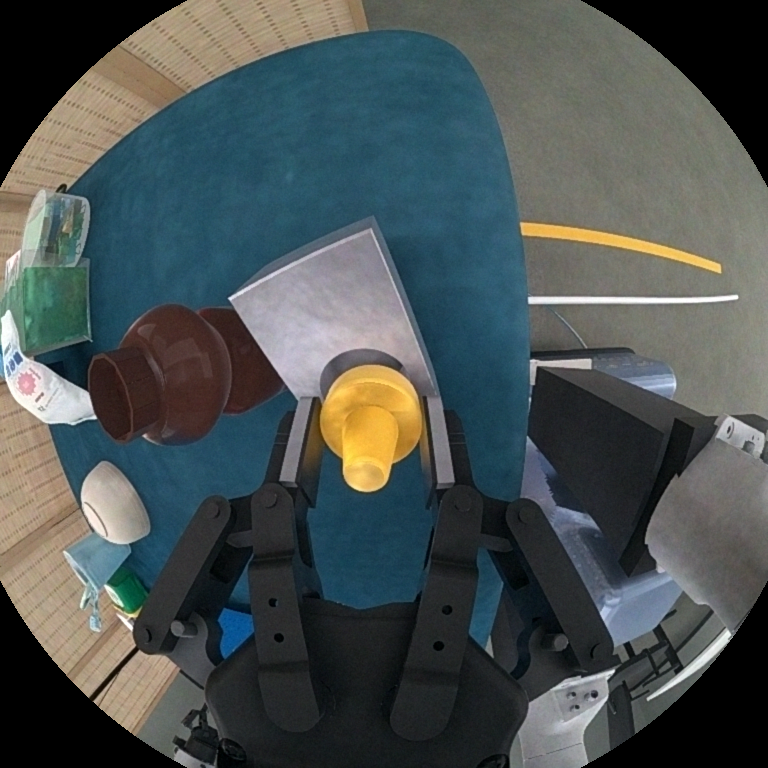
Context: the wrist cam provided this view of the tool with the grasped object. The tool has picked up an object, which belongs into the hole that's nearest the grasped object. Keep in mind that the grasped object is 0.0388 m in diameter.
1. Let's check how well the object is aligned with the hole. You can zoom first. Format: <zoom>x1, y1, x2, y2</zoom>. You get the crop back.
<zoom>230, 320, 520, 610</zoom>
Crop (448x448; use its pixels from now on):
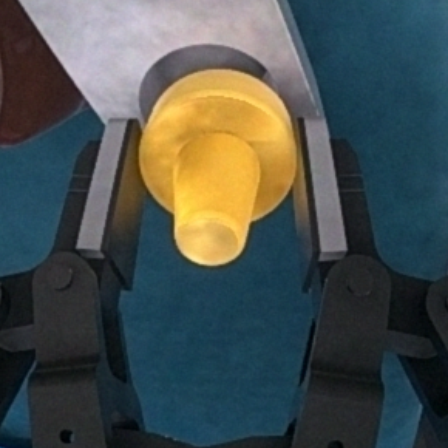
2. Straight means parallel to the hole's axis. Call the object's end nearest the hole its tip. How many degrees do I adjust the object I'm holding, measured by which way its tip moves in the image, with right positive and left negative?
-2.5°
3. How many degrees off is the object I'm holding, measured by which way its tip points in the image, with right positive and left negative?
2.5°
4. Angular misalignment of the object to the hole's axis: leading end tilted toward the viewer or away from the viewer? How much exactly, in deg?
15.0 degrees away
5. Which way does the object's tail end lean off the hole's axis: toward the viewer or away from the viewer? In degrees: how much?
15.0 degrees toward
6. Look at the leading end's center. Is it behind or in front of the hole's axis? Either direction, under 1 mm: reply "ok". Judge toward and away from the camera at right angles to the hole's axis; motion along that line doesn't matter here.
Behind
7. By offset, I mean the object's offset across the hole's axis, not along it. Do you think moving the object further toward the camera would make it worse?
No
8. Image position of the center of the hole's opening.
(208, 104)
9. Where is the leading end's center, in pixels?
(220, 134)
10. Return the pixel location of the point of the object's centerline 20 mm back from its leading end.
(216, 173)
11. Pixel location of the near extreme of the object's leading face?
(224, 67)
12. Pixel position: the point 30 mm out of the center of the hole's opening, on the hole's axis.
(204, 185)
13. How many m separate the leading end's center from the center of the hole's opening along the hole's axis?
0.008 m
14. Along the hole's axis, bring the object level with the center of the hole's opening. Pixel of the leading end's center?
(220, 115)
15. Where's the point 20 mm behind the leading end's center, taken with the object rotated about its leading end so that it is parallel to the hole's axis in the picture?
(219, 190)
